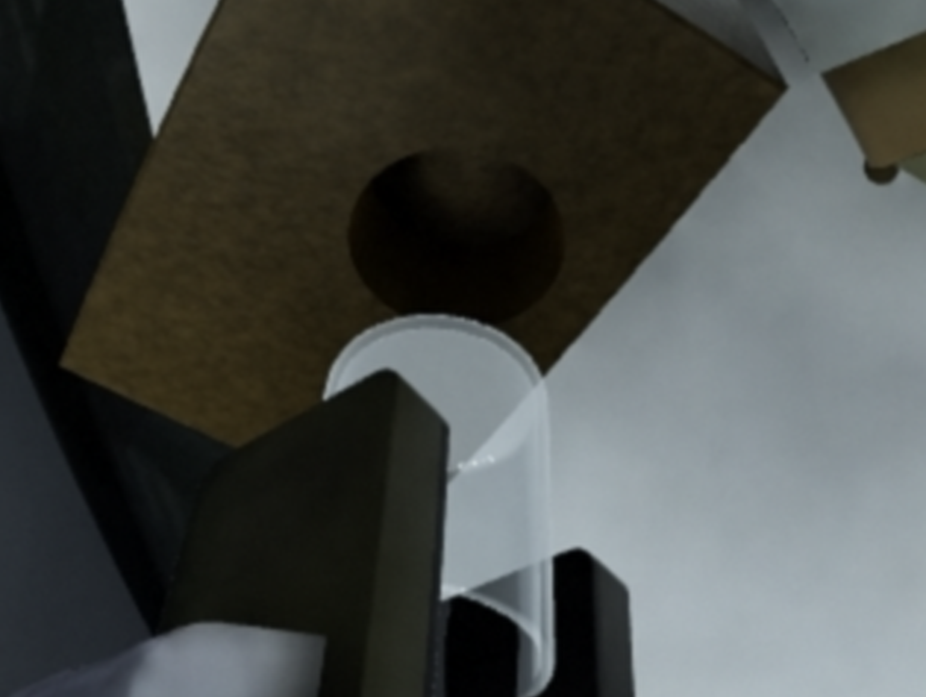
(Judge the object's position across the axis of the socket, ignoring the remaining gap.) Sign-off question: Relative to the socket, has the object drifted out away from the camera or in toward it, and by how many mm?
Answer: Out away from the camera, 2.1 mm
